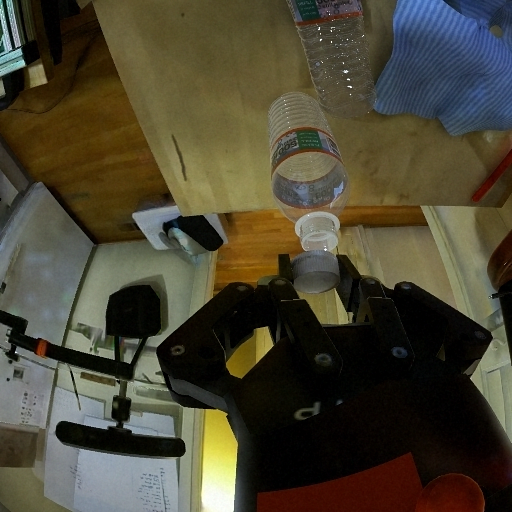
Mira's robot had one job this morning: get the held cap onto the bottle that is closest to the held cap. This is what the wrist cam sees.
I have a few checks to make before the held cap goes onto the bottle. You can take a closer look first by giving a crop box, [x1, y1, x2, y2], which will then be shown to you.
[260, 210, 360, 310]
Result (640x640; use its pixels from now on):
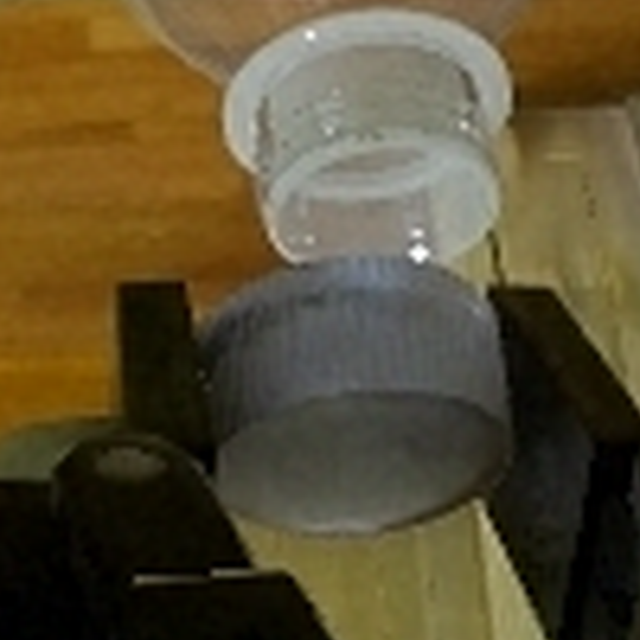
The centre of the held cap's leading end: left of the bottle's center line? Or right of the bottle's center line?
left
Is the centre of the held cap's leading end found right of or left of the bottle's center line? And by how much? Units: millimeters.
left, 5.6 mm
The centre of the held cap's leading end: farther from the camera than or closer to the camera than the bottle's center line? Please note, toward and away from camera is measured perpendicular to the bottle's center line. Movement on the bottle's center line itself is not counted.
closer
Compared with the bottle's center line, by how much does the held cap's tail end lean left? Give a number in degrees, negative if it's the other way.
-1
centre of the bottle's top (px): (384, 215)
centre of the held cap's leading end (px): (344, 341)
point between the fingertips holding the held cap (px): (329, 370)
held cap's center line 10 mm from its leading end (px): (355, 429)
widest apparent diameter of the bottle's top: 236 px
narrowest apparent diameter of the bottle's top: 137 px
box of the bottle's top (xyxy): [265, 140, 500, 281]
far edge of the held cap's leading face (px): (355, 416)
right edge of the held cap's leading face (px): (496, 320)
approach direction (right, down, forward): [0.02, -0.83, 0.55]
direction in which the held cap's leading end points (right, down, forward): [0.02, -0.82, 0.56]
